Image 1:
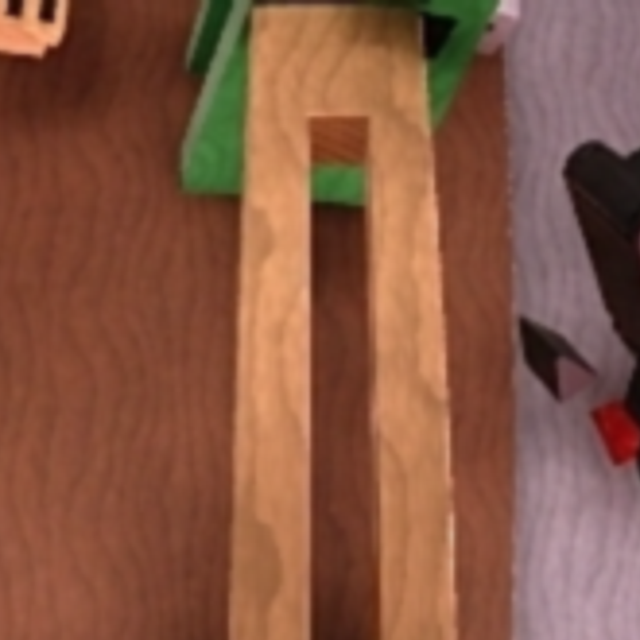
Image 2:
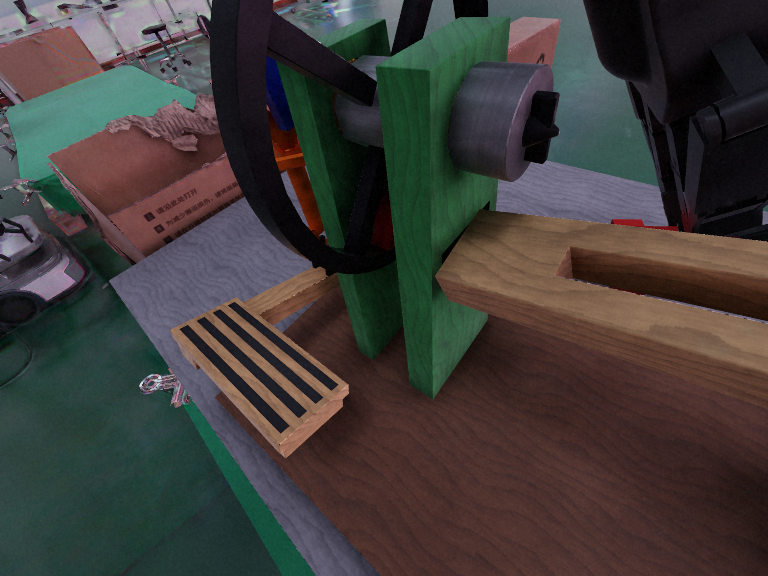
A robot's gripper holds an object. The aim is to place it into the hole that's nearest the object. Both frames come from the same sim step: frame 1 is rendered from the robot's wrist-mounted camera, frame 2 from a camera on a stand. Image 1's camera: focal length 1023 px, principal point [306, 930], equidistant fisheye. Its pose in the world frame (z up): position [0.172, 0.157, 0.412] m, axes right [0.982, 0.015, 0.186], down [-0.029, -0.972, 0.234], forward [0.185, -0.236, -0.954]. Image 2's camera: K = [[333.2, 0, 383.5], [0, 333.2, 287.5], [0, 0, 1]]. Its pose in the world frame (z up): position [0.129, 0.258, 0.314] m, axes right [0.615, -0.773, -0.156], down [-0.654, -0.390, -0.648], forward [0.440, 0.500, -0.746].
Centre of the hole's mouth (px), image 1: [366, 27]
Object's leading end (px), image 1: [335, 28]
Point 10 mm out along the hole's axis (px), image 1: [366, 61]
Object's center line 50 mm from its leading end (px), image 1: [338, 189]
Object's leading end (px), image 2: [463, 254]
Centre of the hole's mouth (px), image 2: [467, 243]
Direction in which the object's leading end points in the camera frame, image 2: [-0.70, -0.26, 0.66]
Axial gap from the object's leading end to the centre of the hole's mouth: 2.1 mm
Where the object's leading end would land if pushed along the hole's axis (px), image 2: [458, 252]
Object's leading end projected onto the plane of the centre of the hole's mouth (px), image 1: [335, 22]

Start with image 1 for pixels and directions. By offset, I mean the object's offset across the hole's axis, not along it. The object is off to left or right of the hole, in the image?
Left

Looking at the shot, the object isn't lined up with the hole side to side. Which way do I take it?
Right

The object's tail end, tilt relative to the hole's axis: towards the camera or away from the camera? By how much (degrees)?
Towards, 12.7°

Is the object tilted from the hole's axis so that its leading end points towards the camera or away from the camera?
Away

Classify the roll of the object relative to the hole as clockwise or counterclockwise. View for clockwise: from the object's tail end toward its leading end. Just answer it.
Counterclockwise

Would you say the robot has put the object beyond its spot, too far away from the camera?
No

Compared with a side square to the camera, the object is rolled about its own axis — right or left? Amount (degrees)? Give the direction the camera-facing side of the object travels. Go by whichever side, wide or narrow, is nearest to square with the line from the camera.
Right, 0.9°

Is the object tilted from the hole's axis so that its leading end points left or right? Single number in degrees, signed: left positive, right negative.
1.1

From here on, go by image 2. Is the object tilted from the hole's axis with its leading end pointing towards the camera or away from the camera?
Away

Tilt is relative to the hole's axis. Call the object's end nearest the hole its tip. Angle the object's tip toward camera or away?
toward
